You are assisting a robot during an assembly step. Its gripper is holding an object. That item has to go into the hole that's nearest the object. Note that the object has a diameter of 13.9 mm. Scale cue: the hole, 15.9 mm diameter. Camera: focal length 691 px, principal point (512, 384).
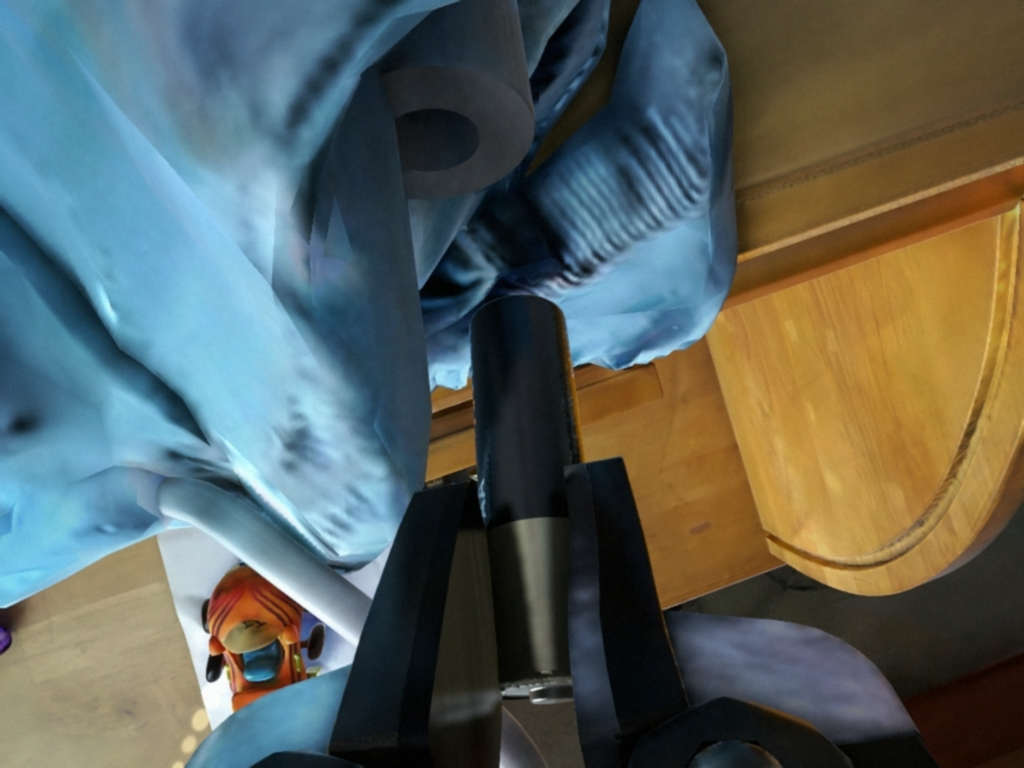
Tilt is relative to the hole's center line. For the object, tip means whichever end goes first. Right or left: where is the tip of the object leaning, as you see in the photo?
right
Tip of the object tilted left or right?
Right
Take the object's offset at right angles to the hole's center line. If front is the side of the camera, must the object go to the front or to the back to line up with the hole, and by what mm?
To the back, 2.3 mm.
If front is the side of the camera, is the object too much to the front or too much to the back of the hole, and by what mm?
Too much to the front, 2.3 mm.
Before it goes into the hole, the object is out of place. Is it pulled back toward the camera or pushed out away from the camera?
Pulled back
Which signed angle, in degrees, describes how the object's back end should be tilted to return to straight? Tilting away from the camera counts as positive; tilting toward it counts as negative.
+13°
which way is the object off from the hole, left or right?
right
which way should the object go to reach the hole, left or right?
left
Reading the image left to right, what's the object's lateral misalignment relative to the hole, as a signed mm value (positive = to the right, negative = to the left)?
+9.8 mm
